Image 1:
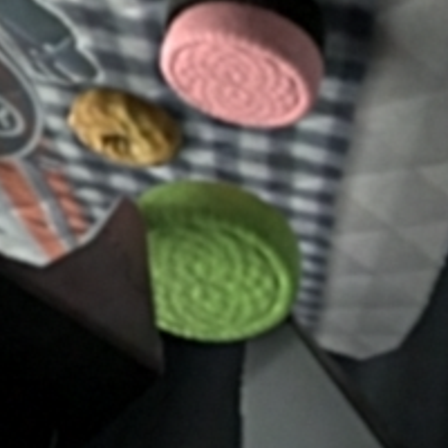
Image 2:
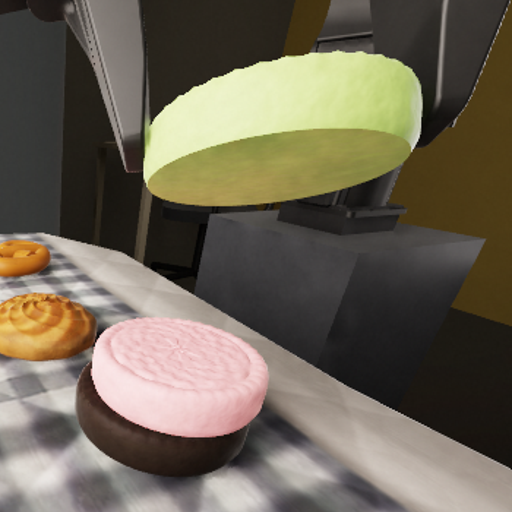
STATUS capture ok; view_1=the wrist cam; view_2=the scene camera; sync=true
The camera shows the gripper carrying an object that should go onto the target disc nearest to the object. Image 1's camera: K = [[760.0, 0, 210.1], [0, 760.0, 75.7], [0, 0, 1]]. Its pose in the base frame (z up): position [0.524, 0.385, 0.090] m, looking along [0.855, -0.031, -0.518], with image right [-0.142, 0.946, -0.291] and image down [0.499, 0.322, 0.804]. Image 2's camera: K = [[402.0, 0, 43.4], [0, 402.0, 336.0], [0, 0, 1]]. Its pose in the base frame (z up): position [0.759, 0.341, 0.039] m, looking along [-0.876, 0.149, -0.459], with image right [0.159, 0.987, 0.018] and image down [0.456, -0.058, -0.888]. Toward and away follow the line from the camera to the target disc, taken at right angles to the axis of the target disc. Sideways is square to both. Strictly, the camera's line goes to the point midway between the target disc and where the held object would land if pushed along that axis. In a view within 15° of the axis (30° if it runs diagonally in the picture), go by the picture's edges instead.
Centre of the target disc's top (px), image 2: (178, 348)
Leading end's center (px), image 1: (209, 246)
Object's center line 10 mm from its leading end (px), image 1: (202, 281)
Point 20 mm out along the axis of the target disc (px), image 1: (212, 156)
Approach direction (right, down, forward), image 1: [0.29, -0.80, 0.52]
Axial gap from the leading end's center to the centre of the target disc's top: 38.3 mm
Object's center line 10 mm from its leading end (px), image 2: (264, 120)
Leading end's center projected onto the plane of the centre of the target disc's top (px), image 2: (216, 360)
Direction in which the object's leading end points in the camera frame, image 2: [-0.01, 1.00, 0.07]
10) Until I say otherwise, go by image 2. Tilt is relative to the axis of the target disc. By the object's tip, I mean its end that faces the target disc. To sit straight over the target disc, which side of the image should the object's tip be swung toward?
Left
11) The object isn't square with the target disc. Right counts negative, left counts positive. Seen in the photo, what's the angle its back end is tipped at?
10°
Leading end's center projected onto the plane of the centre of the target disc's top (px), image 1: (254, 105)
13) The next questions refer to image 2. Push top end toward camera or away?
toward
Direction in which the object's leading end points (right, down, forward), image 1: [0.15, -0.56, 0.81]
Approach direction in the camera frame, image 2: [-0.02, 0.89, 0.46]
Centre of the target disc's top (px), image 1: (235, 86)
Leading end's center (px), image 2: (261, 177)
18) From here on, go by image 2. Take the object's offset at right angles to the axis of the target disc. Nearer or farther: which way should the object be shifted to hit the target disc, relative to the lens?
Farther
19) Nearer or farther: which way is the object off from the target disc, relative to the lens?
Nearer
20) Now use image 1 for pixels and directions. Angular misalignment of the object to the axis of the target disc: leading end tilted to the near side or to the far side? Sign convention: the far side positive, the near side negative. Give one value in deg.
23
